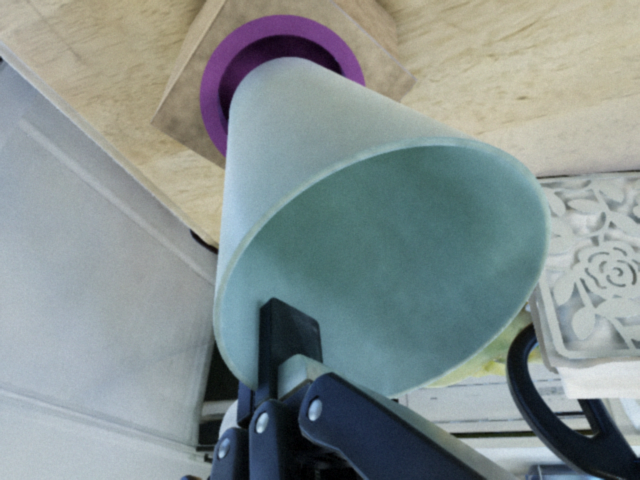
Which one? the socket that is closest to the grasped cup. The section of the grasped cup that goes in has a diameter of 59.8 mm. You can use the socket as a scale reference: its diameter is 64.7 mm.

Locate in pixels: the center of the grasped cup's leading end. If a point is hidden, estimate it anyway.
(287, 117)
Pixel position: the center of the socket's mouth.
(285, 106)
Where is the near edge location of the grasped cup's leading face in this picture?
(274, 58)
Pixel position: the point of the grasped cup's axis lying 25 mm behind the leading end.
(299, 138)
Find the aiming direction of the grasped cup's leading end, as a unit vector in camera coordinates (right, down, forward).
[-0.27, -0.58, 0.77]
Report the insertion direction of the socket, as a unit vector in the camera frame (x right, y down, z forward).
[-0.14, -0.57, 0.81]
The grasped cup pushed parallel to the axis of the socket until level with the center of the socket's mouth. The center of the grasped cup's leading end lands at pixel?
(286, 113)
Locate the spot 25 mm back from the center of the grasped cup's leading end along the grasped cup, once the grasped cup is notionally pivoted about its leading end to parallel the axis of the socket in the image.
(292, 136)
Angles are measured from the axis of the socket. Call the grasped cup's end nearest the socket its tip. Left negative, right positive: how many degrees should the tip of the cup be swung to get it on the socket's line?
7°
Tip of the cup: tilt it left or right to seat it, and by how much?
Right by 7°
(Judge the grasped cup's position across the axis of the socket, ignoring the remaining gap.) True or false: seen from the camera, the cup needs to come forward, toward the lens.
True
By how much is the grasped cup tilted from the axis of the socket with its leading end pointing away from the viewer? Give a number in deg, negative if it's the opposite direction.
-3
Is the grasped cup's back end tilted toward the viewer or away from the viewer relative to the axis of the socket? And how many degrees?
Away, 3 deg
